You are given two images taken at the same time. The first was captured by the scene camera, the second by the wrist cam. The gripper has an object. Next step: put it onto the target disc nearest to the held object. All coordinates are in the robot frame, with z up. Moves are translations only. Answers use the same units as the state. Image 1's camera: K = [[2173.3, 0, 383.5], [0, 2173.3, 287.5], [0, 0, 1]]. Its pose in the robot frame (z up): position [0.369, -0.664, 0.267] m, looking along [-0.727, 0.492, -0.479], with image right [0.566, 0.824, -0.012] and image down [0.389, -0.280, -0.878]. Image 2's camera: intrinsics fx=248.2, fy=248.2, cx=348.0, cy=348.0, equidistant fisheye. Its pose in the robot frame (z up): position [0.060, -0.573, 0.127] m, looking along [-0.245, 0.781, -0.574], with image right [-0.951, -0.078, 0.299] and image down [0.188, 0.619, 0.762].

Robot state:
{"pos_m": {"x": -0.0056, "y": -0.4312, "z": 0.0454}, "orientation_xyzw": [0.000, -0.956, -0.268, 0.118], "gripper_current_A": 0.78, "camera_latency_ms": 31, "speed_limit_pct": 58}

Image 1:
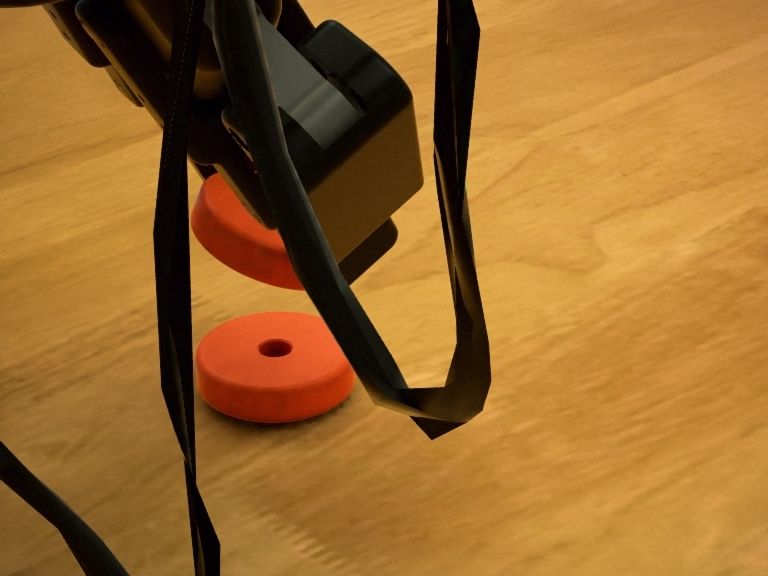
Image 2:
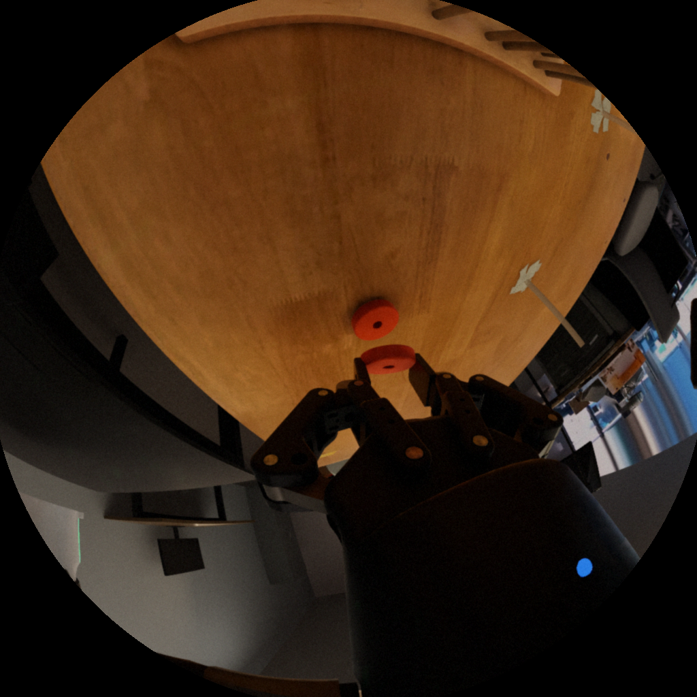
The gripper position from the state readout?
{"x": -0.0056, "y": -0.4312, "z": 0.0454}
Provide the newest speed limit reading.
58%
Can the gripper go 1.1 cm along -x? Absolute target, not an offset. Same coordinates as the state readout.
{"x": -0.0166, "y": -0.4312, "z": 0.0454}
